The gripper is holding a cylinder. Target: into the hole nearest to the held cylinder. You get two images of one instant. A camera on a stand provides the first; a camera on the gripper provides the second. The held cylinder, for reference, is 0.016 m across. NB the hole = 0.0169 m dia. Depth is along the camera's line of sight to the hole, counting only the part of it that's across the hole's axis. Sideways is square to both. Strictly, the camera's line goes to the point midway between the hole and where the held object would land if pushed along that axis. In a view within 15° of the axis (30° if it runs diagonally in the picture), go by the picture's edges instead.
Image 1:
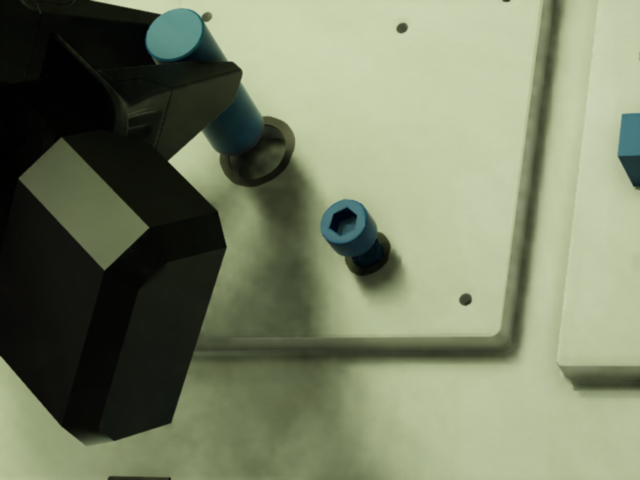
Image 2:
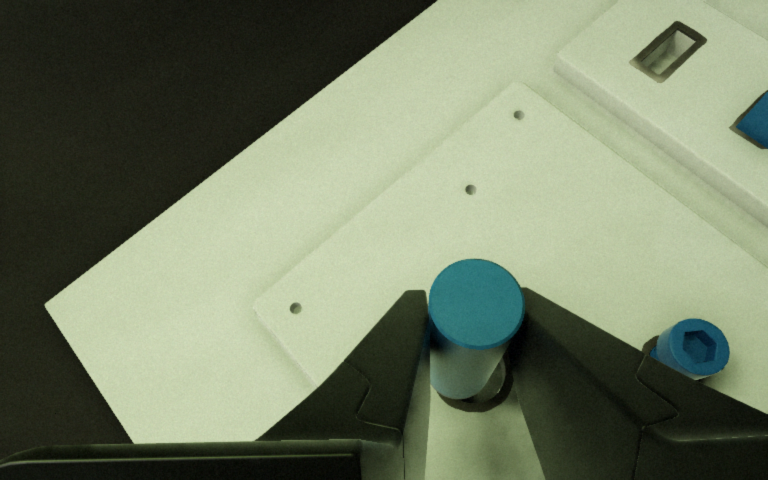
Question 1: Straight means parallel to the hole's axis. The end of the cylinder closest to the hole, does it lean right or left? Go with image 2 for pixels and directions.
It leans left.

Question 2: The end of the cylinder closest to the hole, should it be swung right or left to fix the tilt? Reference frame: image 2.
It should be swung right.

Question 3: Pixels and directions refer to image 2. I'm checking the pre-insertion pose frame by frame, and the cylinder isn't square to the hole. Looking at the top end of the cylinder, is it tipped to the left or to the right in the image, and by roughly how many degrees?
To the right, about 2°

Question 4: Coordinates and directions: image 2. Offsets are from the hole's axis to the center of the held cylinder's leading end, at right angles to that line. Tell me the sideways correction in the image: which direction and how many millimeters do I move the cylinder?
Right, 4.3 mm

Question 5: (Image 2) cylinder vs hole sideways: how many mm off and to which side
4.3 mm, left

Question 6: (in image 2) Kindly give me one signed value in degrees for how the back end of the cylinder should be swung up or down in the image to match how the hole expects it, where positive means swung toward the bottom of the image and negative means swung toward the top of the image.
+3°

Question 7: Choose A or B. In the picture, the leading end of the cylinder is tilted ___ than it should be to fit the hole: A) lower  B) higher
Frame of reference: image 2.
A

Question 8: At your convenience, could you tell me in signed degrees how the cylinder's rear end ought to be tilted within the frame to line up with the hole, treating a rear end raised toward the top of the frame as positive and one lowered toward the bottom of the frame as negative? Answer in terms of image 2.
-3°
